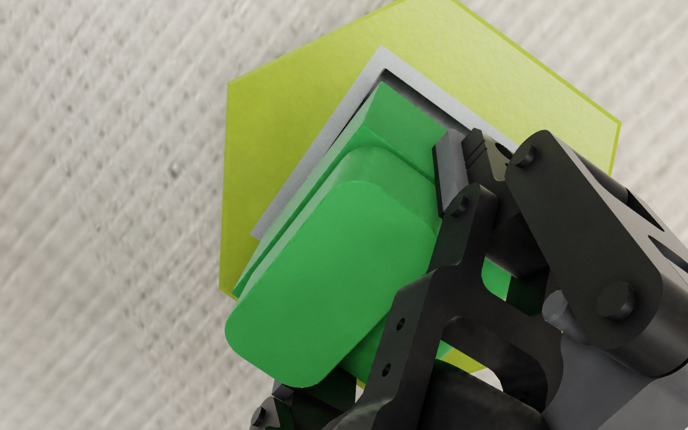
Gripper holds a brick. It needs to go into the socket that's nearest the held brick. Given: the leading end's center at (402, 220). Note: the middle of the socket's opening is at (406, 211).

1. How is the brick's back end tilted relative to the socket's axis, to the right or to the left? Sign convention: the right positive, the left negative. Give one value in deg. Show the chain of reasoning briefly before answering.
Leading end at (402, 220)
50 mm back along its center line: (383, 314)
If it were straight, that would be at (395, 276)
The difference has a component of 11.9 px to the left
At about 4.16 px/mm, that's 11.9 / 4.16 = 2.9 mm
Its back end leans asin(2.9 / 50) = 3° that way, so its leading end points to the right
=> -3

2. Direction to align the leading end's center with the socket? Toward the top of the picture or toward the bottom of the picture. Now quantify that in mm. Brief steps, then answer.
Leading end at (402, 220), socket at (406, 211)
Gap along the axis ≈ 10.4 mm
Pushed straight in, it lands at (403, 212)
Its miss has a component of 0.6 px toward the bottom of the picture
Scale that way ≈ 3.01 px/mm
Offset = 0.6 / 3.01 = 0.2 mm
=> Up, 0.2 mm

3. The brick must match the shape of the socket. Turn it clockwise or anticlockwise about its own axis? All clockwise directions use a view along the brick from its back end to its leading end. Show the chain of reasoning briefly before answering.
Across its leading end, its midline runs from (319, 161) to (481, 277)
Matched to the socket, that would run from (318, 163) to (483, 275)
So it's rolled about 2° clockwise
=> Anticlockwise

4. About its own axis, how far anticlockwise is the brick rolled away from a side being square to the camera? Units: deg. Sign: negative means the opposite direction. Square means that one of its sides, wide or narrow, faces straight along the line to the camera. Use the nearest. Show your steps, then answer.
Across its leading end, its midline runs from (319, 161) to (481, 277)
Square to the camera, that would run from (303, 200) to (503, 241)
So it's rolled about 27° clockwise
=> -27

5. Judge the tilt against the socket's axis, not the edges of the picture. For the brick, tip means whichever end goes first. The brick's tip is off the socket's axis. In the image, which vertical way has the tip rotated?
Up

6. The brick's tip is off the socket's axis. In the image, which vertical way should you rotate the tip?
Down

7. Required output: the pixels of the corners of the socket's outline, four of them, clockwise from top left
(384, 67), (553, 191), (427, 342), (268, 230)

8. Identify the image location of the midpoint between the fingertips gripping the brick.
(392, 244)

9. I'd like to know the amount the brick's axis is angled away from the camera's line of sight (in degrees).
28°

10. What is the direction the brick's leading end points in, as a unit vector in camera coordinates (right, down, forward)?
[0.17, -0.45, 0.88]

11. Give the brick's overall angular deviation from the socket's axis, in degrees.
12°
